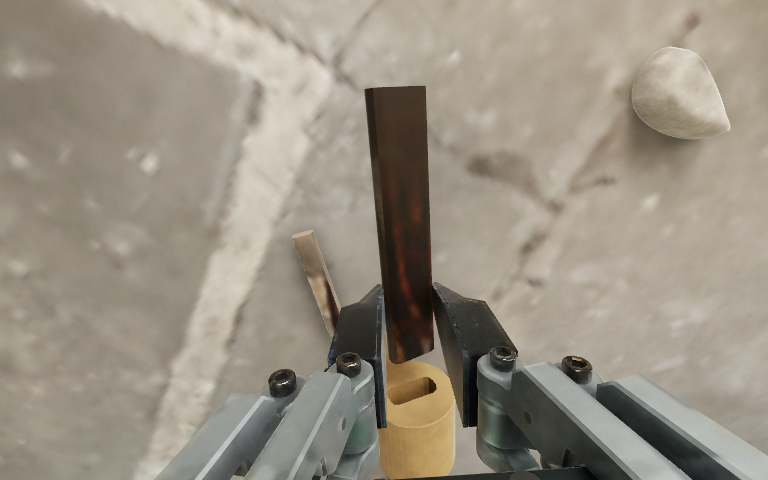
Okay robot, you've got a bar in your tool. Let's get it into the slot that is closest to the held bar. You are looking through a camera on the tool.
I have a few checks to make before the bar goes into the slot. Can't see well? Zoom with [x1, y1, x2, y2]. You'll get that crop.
[250, 130, 580, 460]
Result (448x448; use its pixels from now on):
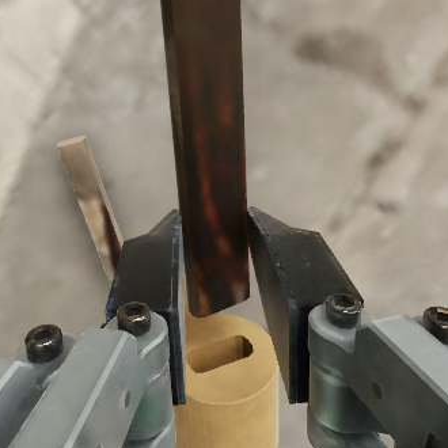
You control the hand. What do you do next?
Roll the bar 6.3° clockwise, as seen from its tail end. Then guide it straight in.
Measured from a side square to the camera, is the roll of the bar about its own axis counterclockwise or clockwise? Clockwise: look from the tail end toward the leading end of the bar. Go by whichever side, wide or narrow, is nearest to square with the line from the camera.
Counterclockwise
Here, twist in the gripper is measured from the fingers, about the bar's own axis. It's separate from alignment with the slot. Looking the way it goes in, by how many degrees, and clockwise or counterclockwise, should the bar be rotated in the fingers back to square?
It should be rotated 26.3° clockwise back to square.
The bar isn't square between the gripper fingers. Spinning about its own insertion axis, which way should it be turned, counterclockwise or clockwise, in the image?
clockwise
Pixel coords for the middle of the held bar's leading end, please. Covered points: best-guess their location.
(219, 301)
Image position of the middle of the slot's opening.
(220, 353)
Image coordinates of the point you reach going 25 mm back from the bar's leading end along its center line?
(214, 229)
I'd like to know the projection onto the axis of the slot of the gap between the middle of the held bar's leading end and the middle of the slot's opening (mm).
20.6
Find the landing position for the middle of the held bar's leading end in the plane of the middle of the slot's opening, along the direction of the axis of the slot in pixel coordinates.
(222, 353)
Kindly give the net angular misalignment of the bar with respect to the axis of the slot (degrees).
0.3
